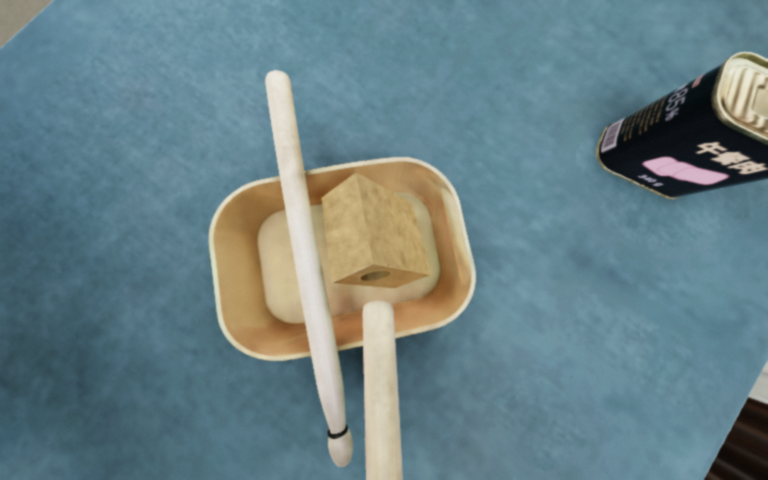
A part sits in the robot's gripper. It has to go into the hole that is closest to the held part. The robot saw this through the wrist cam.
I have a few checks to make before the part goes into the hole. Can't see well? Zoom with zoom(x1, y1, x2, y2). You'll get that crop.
zoom(260, 230, 470, 440)
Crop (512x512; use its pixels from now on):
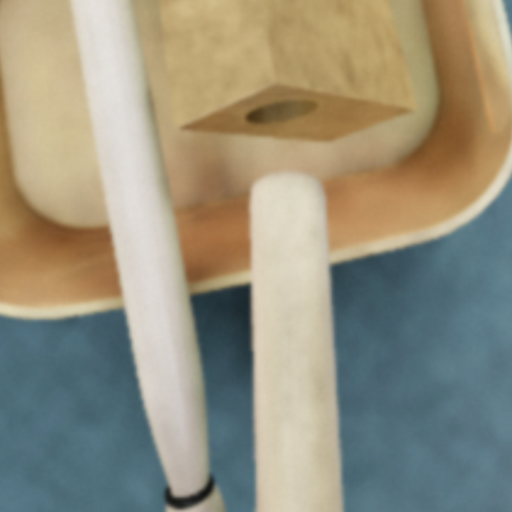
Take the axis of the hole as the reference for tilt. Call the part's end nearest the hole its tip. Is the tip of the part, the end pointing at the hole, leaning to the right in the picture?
Yes
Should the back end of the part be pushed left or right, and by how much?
Right, 9°
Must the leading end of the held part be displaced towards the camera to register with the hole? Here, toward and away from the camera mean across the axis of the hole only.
No
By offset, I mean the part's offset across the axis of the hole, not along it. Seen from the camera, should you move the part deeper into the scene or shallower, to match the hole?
Deeper
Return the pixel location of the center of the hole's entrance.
x=282, y=112
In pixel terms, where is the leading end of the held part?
x=286, y=175
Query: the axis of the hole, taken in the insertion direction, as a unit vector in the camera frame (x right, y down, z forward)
[-0.19, -0.90, 0.39]
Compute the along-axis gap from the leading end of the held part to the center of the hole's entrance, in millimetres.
16.3 mm
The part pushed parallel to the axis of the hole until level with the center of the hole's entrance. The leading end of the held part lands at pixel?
x=273, y=101
